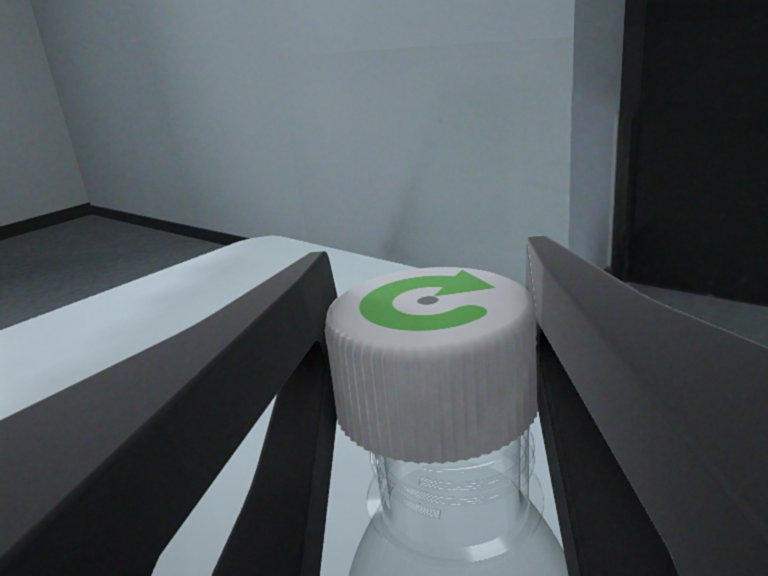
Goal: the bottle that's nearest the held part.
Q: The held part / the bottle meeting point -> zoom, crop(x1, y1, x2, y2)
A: crop(200, 156, 620, 576)
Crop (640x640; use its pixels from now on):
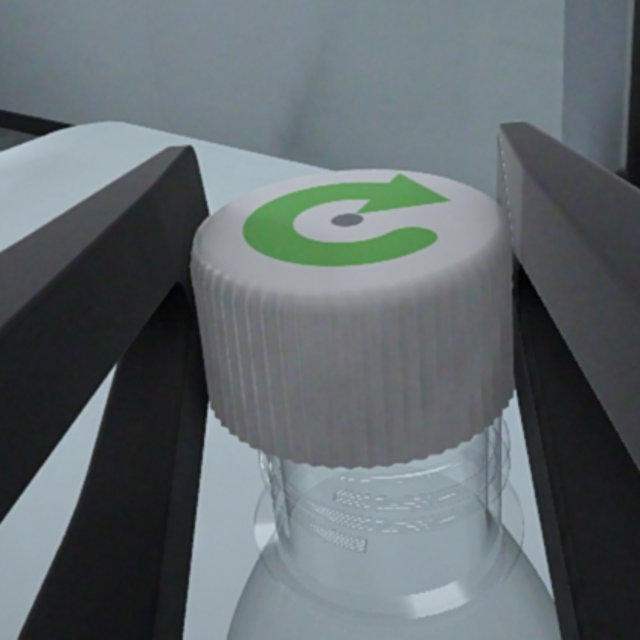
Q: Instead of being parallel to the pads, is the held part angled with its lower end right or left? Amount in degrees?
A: Left, 1°
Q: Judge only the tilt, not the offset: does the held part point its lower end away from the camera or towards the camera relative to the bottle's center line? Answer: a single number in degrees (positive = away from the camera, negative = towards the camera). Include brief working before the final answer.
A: If it were straight, the held part would be seen about 56° from end-on
It's seen about 58° from end-on
Its tail end leans 58 - 56 = 2° away from the camera, so its lower end points towards the camera
Answer: -2
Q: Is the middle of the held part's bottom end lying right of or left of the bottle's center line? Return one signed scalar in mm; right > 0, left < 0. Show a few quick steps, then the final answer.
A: Lower end at [359, 371], bottle at [379, 401]
Gap along the axis ≈ 10.2 mm
Pushed straight on, it lands at [365, 451]
Its miss has a component of 17.3 px left
Scale that way ≈ 9.01 px/mm
Offset = 17.3 / 9.01 = 1.9 mm
Answer: -1.9
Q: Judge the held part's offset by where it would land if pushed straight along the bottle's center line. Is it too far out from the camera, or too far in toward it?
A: Too far in toward the camera, 8.7 mm.
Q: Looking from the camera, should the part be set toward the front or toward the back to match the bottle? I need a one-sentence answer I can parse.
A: It should be set toward the back.
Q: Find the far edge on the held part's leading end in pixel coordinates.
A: [355, 299]
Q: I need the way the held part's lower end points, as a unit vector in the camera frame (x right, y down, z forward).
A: [0.10, 0.93, 0.36]
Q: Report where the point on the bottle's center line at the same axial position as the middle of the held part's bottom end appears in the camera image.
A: [374, 326]
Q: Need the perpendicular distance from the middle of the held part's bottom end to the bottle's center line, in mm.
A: 8.9 mm
